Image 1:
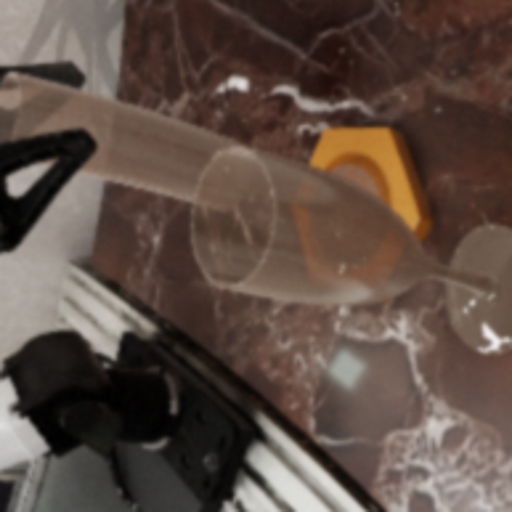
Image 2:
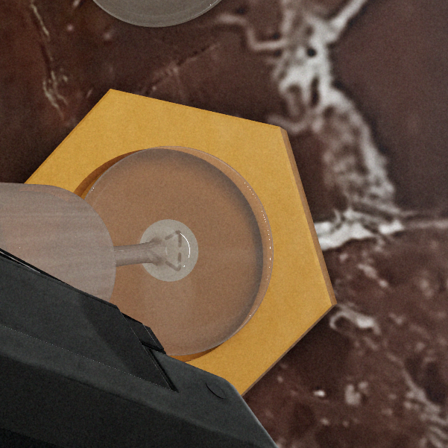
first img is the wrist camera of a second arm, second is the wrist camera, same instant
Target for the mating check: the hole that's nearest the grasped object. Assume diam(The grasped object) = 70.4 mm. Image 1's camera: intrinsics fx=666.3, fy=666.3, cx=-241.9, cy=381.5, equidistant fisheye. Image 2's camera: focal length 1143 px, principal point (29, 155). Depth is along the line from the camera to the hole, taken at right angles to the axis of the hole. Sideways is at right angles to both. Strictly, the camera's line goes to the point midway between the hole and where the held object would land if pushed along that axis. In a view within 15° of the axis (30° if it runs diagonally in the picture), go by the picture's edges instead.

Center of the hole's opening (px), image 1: (349, 209)
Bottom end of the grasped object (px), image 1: (344, 218)
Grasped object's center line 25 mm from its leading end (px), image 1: (319, 209)
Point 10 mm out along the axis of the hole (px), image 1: (340, 206)
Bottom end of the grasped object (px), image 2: (170, 250)
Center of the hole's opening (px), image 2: (154, 256)
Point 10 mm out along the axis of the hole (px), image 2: (146, 256)
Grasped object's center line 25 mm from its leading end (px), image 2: (145, 253)
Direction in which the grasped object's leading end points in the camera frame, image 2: [0.43, 0.04, 0.90]
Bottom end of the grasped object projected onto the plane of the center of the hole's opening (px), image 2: (174, 250)
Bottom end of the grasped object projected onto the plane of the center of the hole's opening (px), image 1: (349, 220)
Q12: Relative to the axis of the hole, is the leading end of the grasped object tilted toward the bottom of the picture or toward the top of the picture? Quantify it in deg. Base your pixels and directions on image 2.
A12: Up, 2 degrees
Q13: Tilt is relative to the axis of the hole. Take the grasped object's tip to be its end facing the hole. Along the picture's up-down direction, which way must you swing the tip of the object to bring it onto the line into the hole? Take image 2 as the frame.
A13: Downward
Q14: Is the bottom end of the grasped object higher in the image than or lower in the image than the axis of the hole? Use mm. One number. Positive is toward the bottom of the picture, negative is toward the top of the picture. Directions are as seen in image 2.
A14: -2.1
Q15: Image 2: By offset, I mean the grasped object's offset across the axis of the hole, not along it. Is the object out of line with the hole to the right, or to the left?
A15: right
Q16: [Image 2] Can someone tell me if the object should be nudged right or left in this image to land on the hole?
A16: It should be nudged left.
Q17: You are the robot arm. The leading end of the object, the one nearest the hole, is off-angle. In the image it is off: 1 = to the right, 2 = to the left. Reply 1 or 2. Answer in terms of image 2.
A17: 1
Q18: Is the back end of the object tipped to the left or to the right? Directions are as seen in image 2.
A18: left
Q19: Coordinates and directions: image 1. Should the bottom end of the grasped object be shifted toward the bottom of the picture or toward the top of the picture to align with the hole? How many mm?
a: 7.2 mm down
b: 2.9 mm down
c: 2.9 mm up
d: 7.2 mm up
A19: d
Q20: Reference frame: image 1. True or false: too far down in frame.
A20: True
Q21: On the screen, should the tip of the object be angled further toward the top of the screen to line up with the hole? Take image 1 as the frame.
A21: Yes
